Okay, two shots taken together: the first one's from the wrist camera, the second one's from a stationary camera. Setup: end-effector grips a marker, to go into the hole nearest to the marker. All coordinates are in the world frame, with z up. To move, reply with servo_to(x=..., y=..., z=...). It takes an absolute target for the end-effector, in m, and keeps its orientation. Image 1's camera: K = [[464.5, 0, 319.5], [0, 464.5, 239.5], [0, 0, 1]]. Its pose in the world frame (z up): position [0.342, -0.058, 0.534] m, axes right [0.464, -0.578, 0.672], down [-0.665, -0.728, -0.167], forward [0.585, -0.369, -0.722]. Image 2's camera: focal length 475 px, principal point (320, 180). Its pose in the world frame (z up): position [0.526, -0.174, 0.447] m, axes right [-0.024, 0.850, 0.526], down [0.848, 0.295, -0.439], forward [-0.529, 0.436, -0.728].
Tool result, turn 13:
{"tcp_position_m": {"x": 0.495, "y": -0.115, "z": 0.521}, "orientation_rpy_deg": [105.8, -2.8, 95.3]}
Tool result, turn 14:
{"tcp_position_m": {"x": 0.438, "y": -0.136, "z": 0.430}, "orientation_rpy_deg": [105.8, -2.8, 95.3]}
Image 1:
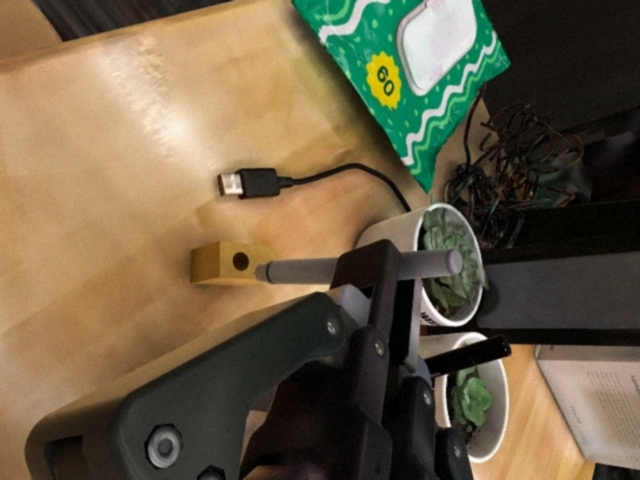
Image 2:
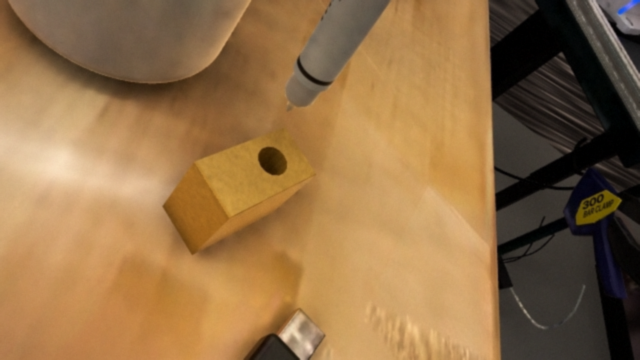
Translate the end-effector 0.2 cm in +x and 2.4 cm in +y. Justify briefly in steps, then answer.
Now at {"x": 0.438, "y": -0.136, "z": 0.430}
Move by {"x": 0.002, "y": 0.024, "z": 0.000}
x: 0.438 + 0.002 = 0.440
y: -0.136 + 0.024 = -0.112
z: 0.430 + 0.000 = 0.430
Answer: servo_to(x=0.440, y=-0.112, z=0.430)
